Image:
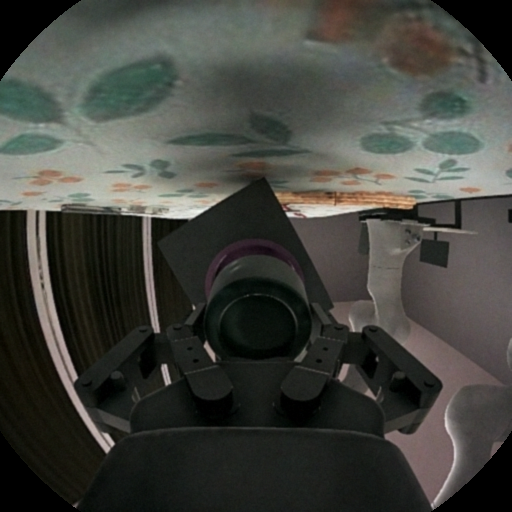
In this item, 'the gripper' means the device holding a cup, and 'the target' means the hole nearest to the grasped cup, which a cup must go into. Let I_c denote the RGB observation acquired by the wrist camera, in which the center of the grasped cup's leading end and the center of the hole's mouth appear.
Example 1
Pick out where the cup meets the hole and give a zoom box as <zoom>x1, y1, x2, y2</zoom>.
<zoom>130, 190, 330, 390</zoom>
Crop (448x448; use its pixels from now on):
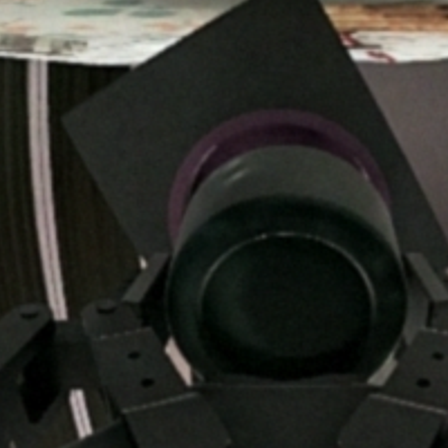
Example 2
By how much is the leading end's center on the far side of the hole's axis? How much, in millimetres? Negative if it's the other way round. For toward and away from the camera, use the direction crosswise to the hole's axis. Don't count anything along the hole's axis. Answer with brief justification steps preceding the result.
Leading end at (286, 253), hole at (279, 222)
Gap along the axis ≈ 22.8 mm
Pushed straight in, it lands at (287, 233)
Its miss has a component of 10.3 px farther from the camera
Scale that way ≈ 2.38 px/mm
Offset = 10.3 / 2.38 = 4.3 mm
Final answer: 4.3
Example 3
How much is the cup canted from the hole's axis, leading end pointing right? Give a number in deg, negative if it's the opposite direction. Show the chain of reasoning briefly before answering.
Leading end at (286, 253)
50 mm back along its center line: (286, 319)
If it were straight, that would be at (284, 318)
The difference has a component of 1.7 px right
At about 3.88 px/mm, that's 1.7 / 3.88 = 0.4 mm
Its back end leans asin(0.4 / 50) = 0° that way
Final answer: 0
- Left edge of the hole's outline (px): (181, 215)
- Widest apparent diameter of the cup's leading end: 214 px
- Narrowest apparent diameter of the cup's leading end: 199 px
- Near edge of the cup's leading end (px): (293, 145)
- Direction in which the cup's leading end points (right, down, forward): [0.01, -0.14, 0.99]
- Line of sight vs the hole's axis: 17°
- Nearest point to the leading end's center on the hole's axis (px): (277, 241)
